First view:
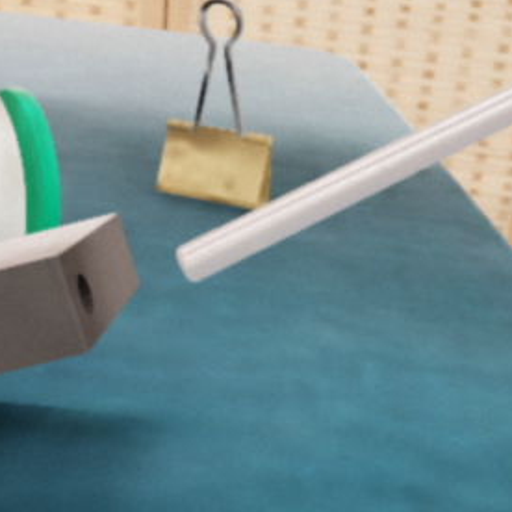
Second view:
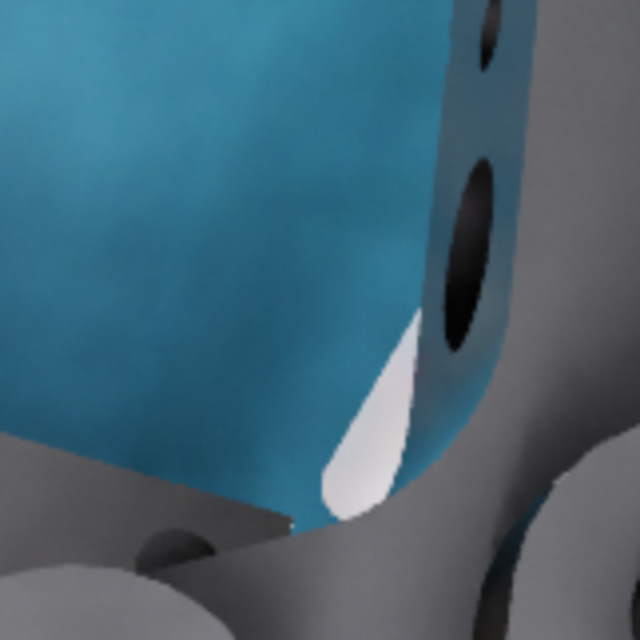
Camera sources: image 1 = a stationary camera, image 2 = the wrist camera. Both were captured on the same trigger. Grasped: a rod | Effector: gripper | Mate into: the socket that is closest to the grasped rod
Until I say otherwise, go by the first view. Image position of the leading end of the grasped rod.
(182, 267)
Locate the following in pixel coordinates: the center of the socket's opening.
(85, 294)
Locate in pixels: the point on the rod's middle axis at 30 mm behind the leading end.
(422, 148)
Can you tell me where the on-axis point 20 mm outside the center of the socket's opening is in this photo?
(241, 256)
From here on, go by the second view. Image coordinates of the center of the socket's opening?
(178, 568)
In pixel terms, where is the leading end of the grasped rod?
(356, 491)
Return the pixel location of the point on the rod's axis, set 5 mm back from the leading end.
(376, 457)
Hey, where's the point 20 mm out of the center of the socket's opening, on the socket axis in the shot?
(281, 374)
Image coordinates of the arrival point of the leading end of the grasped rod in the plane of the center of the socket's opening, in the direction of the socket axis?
(283, 620)
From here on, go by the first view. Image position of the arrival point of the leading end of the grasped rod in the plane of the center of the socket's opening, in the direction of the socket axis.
(68, 295)
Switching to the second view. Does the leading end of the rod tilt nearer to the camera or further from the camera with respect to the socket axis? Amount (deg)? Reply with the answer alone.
further, 12 degrees
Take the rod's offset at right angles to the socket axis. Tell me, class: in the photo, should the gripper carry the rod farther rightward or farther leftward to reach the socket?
It should carry it farther leftward.
